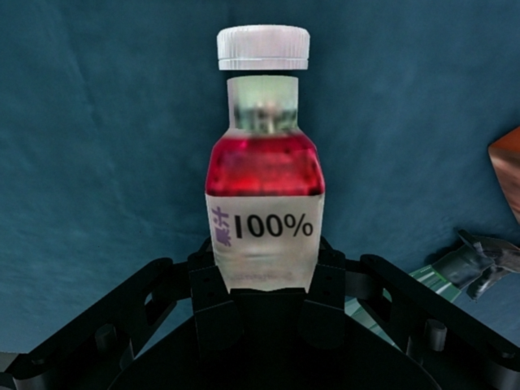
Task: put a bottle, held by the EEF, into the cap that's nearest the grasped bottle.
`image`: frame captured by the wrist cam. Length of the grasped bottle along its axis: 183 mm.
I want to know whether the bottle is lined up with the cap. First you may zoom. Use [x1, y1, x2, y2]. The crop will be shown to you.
[140, 0, 410, 270]
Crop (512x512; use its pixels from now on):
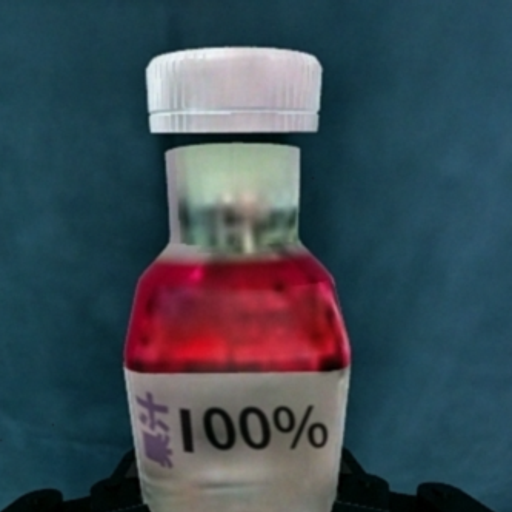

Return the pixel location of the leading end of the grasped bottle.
[232, 151]

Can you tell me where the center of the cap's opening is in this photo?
[233, 131]

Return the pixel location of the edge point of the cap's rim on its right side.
[307, 131]

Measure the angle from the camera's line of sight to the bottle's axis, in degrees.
85

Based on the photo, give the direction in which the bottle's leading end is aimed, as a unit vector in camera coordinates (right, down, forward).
[-0.02, -0.91, -0.42]

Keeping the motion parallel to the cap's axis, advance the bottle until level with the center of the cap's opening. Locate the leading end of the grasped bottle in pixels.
[232, 131]

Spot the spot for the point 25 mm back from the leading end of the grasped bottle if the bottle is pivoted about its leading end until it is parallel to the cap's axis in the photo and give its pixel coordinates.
[231, 252]

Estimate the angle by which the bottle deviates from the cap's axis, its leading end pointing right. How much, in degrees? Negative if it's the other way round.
-1

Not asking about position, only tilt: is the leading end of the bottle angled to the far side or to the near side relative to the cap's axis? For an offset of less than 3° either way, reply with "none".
Far side

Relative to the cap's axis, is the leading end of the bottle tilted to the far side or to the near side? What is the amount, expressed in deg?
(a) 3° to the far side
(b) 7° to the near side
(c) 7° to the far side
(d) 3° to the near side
c
